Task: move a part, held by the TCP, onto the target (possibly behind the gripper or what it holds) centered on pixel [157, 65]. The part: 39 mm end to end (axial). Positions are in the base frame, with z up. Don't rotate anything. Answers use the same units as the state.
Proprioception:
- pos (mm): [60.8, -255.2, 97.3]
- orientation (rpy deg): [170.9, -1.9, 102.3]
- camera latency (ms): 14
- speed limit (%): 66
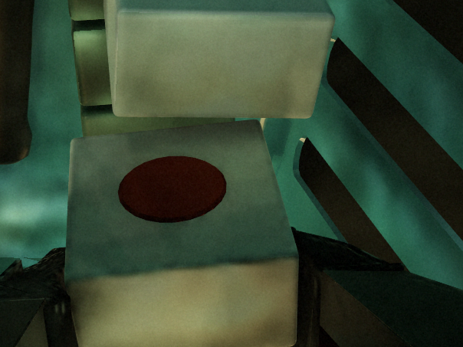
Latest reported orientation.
[170.9, -1.9, 102.3]
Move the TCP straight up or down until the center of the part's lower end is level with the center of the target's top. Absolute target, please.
[60.8, -255.2, 64.9]
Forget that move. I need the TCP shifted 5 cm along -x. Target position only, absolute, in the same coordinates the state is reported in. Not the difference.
[10.8, -255.2, 97.3]
